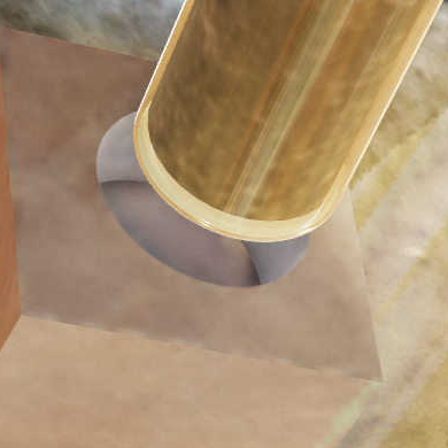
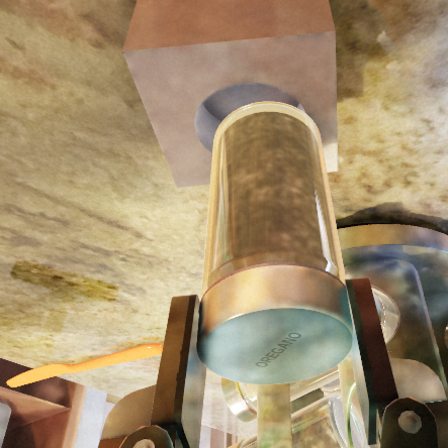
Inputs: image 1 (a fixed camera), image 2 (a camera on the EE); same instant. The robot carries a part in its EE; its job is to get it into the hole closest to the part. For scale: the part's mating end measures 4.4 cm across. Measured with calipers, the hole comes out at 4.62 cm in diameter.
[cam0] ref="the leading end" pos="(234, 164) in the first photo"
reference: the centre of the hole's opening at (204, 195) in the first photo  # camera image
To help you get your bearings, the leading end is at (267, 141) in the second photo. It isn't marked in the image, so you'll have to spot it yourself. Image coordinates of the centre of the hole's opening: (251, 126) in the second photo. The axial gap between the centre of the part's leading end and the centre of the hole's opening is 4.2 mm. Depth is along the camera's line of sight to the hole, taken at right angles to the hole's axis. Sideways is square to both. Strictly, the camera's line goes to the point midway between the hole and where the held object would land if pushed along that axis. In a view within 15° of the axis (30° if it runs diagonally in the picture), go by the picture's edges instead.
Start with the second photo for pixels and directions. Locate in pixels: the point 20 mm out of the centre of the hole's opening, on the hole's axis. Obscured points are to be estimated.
(252, 162)
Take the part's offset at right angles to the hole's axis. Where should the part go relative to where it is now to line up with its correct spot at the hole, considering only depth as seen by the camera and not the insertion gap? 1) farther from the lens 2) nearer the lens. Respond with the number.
2
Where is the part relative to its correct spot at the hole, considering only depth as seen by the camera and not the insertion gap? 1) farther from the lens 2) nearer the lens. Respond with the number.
1
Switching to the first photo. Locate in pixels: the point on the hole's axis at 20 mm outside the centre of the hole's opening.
(245, 130)
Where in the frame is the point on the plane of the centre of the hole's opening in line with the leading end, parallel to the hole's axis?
(226, 178)
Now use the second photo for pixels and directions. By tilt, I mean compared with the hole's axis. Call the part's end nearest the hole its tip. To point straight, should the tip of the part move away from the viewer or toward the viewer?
toward
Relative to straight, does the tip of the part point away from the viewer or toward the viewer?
away
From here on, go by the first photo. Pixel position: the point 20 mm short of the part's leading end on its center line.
(266, 97)
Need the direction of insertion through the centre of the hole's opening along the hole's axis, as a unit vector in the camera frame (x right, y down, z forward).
[-0.38, 0.62, 0.69]
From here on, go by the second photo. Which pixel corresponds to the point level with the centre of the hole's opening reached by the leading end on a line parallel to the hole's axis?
(267, 134)
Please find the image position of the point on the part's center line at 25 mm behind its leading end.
(269, 183)
